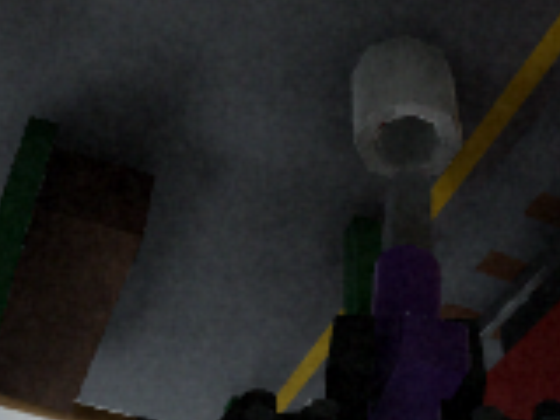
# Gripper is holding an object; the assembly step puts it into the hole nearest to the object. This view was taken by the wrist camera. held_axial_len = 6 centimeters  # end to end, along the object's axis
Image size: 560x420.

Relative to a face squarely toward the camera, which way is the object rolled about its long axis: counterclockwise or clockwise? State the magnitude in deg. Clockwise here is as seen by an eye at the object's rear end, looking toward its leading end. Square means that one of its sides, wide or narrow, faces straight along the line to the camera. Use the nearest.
Hard to tell from this view: somewhere between 38 deg clockwise and 8 deg clockwise. I'd look again from closer, or from another side.
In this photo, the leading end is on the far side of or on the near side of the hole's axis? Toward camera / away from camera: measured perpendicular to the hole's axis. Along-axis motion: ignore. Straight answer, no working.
Far side
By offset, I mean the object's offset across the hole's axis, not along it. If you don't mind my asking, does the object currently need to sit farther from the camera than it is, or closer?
closer
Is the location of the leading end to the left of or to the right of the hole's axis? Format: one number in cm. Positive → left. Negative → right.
0.07
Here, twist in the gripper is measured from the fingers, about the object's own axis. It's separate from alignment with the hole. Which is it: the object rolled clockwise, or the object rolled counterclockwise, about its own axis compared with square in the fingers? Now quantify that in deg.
Can't tell exactly from this view: somewhere between 38 deg clockwise and 8 deg clockwise. I'd look again from closer, or from another side.
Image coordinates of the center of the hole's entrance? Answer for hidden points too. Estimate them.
[408, 143]
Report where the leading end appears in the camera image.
[408, 180]
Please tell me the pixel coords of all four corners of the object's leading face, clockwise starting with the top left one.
[397, 165], [428, 172], [419, 194], [388, 188]
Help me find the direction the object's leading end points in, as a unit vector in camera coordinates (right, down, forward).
[0.11, -0.79, 0.61]
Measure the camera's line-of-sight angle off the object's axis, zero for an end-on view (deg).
43
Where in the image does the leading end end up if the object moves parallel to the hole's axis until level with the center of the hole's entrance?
[406, 154]
